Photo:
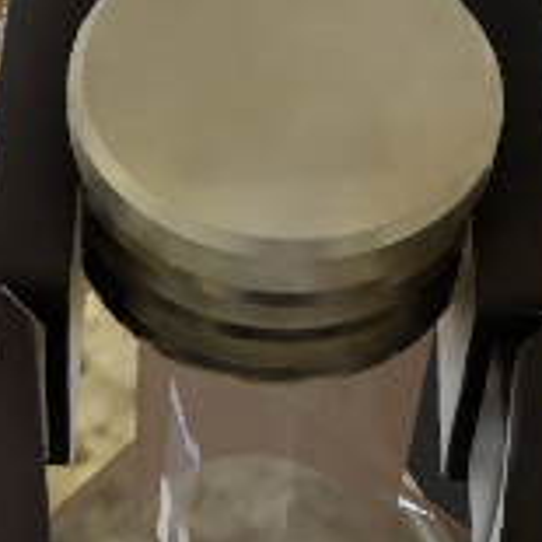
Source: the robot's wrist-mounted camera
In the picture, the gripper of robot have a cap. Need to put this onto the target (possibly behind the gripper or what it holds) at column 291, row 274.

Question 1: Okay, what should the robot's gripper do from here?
Tilt the cap's top 5.0° to the far side, pivoting on its bottom. Shift the cap 2.0 mm right and 3.8 mm to the far side. Then slide it straight on.
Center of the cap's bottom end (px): (272, 214)
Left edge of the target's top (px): (139, 257)
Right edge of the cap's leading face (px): (472, 237)
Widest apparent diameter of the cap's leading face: 401 px
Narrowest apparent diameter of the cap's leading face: 322 px
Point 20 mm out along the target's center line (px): (311, 105)
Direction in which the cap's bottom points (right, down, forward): [-0.06, 0.64, 0.77]
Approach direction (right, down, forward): [-0.07, 0.70, 0.71]
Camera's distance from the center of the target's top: 16.3 cm
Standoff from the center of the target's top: 11.4 mm
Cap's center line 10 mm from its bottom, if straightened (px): (282, 124)
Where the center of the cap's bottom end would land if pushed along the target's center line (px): (262, 308)
